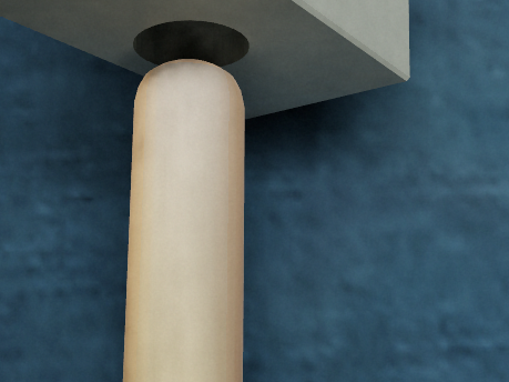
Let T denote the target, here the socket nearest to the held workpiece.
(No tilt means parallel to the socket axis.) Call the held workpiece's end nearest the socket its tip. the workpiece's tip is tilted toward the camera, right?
no
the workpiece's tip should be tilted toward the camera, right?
yes
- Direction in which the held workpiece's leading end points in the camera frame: [0.04, -0.99, 0.17]
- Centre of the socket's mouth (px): (191, 47)
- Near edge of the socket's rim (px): (191, 20)
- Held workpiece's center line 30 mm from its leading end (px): (180, 294)
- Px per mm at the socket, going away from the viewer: 3.1
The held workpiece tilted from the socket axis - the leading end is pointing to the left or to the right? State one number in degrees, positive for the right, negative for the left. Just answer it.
1
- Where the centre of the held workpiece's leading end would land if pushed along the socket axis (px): (190, 47)
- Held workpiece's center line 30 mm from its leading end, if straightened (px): (183, 294)
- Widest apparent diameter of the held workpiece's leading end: 91 px
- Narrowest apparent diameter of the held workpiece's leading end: 39 px
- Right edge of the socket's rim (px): (249, 49)
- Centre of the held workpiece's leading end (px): (190, 72)
